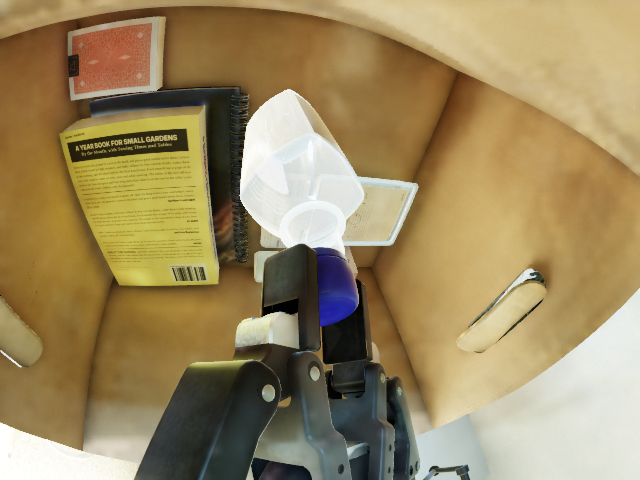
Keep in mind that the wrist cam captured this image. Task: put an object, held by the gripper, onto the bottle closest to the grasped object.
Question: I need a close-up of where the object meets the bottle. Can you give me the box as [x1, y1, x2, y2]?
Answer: [260, 210, 380, 330]
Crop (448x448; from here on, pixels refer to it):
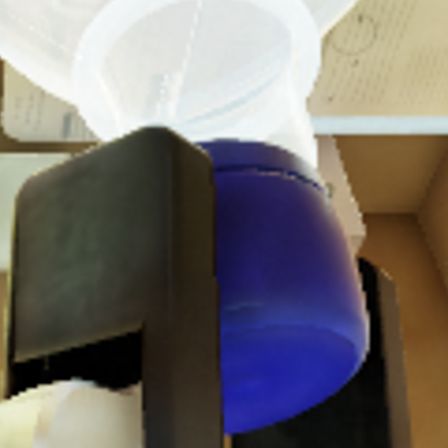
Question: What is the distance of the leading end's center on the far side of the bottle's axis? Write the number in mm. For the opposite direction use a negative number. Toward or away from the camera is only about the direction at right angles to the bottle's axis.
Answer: +1
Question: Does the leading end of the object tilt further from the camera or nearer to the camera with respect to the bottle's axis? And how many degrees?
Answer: Nearer, 6°
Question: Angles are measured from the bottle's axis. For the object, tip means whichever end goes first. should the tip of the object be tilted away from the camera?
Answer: yes
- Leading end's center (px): (198, 218)
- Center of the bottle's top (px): (226, 172)
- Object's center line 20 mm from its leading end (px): (236, 369)
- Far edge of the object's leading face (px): (216, 281)
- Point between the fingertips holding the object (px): (217, 224)
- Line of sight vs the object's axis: 56°
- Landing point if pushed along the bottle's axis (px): (191, 185)
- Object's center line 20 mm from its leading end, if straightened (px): (232, 360)
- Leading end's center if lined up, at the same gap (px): (235, 205)
